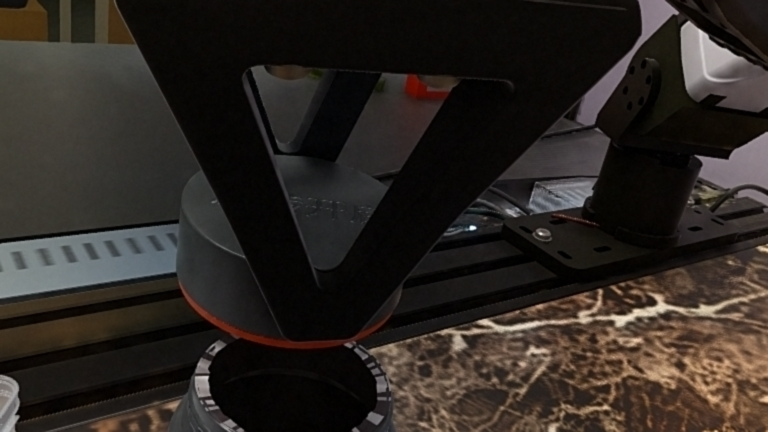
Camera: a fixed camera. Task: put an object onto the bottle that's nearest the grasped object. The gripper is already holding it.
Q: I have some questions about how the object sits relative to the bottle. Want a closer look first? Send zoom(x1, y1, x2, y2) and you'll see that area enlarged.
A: zoom(70, 12, 490, 432)
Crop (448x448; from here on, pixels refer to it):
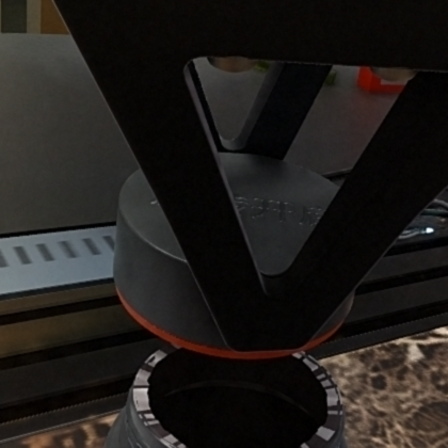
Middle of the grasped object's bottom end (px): (235, 282)
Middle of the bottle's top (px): (240, 391)
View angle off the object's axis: 55 deg
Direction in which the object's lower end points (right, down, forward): [-0.20, 0.85, 0.48]
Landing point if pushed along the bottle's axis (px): (226, 347)
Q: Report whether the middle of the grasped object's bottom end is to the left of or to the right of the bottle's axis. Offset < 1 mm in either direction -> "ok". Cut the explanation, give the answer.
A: Left
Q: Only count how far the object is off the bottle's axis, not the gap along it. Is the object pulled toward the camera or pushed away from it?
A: pushed
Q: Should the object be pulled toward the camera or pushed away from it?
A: pulled
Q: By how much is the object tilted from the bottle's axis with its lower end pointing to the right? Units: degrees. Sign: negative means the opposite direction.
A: -1
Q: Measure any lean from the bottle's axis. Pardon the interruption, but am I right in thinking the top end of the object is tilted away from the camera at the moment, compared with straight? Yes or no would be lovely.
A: No
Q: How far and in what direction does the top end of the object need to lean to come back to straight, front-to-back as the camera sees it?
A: 5° away from the camera
